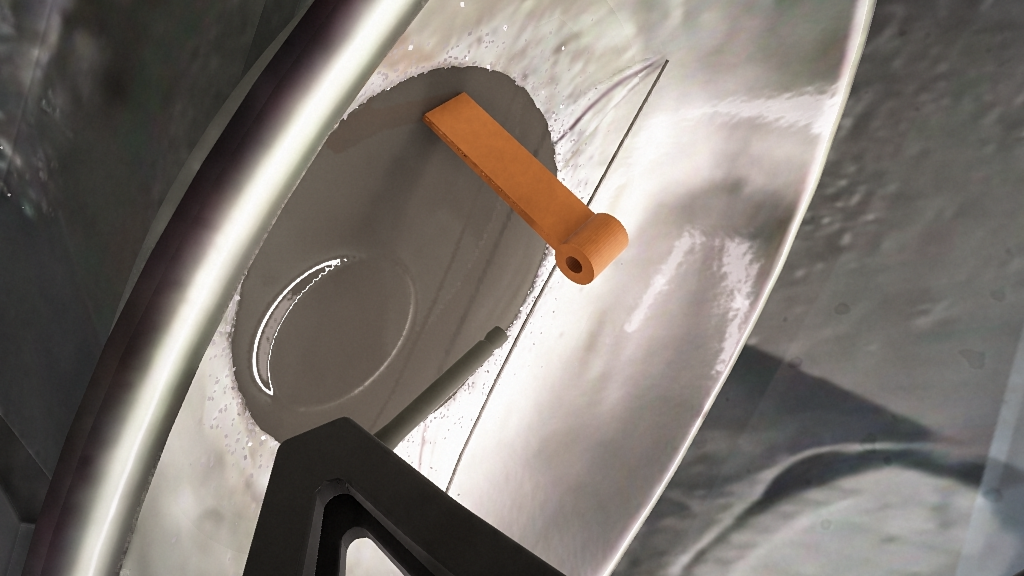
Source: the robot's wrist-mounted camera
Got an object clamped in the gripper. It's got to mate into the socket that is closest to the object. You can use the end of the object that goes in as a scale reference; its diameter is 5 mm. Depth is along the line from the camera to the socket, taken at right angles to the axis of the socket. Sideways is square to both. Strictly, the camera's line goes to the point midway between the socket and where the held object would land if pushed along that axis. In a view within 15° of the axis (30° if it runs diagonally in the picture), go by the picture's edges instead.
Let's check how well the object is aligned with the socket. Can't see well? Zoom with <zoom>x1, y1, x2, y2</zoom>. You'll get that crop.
<zoom>360, 180, 650, 470</zoom>
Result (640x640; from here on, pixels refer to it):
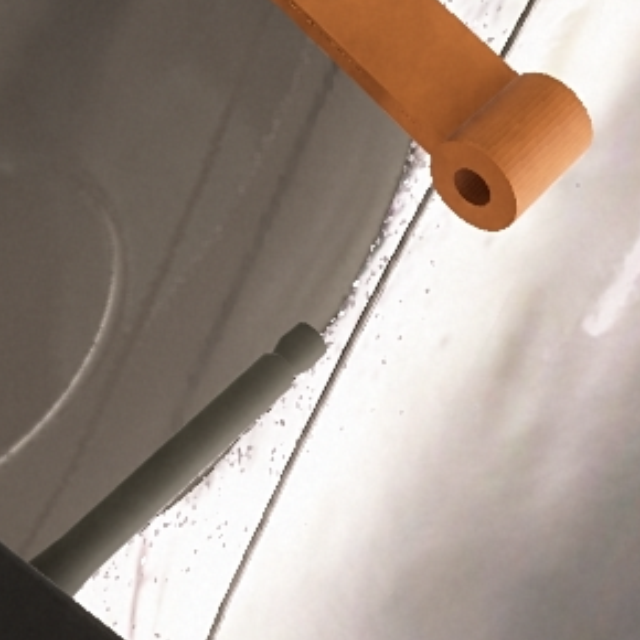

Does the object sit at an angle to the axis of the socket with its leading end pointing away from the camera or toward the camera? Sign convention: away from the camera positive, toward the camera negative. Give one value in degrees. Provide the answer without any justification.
+1

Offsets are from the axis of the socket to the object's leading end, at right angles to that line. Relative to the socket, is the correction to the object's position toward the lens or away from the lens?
Away from the lens

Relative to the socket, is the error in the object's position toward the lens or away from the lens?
Toward the lens

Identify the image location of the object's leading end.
(311, 339)

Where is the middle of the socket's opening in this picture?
(471, 187)

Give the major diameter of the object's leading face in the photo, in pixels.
42

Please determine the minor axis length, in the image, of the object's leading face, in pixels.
20

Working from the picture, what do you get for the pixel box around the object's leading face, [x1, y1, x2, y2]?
[295, 321, 327, 356]

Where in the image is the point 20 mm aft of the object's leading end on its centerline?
(188, 453)

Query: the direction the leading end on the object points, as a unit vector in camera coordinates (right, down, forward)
[0.64, -0.56, 0.52]

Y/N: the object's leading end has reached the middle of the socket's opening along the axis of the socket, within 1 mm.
no

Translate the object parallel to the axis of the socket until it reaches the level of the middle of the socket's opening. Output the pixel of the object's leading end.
(489, 173)
